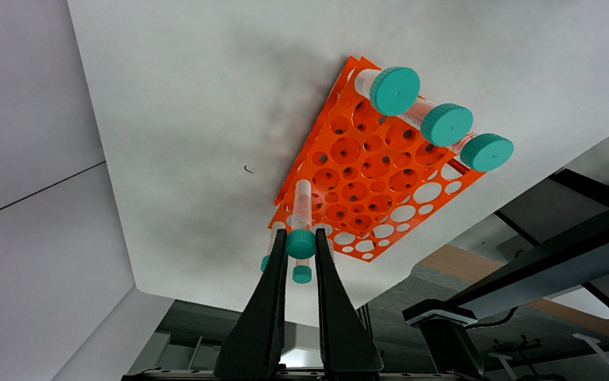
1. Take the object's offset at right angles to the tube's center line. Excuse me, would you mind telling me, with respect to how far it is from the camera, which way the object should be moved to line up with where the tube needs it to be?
Farther from the camera
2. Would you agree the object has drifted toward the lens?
Yes
